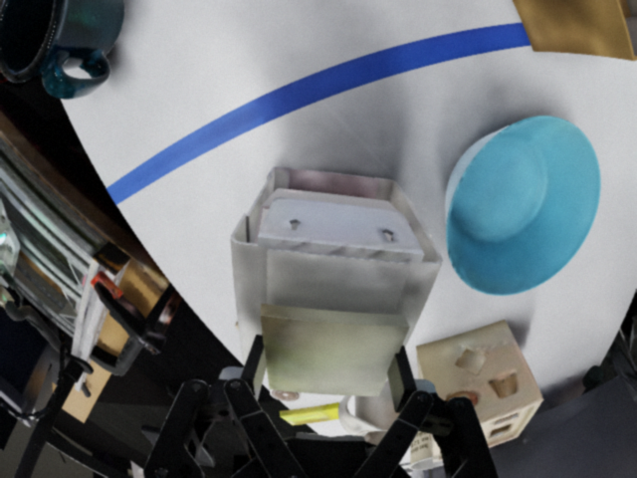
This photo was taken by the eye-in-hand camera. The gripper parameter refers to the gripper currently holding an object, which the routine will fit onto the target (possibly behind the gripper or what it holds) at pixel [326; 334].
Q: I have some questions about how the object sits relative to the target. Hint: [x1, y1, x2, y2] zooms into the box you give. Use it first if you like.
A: [240, 170, 480, 410]
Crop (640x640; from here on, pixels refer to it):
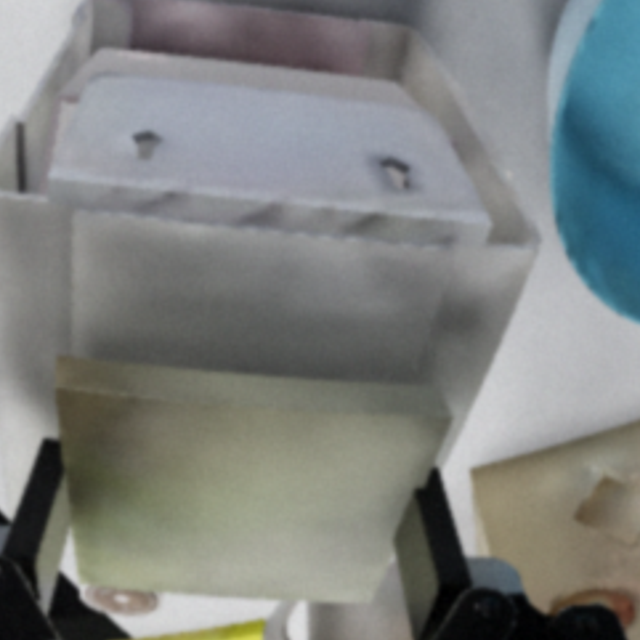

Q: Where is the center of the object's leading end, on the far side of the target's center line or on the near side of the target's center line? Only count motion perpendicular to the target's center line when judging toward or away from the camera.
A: far side

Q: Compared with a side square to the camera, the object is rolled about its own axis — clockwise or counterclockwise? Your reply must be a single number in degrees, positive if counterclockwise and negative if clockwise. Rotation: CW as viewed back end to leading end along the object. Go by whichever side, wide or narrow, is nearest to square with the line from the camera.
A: -4

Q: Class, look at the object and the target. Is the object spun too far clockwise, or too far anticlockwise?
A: anticlockwise

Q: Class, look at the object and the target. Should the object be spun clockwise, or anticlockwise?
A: clockwise

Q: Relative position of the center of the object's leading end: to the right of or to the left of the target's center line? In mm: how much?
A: right, 0.9 mm

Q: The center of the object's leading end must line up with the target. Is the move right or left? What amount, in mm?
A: left, 0.9 mm
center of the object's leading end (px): [234, 487]
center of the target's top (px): [231, 438]
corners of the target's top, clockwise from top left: [69, 211], [460, 250], [333, 571], [75, 551]
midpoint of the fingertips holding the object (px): [240, 462]
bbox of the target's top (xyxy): [69, 211, 460, 571]
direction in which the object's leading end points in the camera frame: [0.03, -0.54, 0.84]
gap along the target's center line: 4.6 mm
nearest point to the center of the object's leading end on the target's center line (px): [231, 453]
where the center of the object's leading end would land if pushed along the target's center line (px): [235, 472]
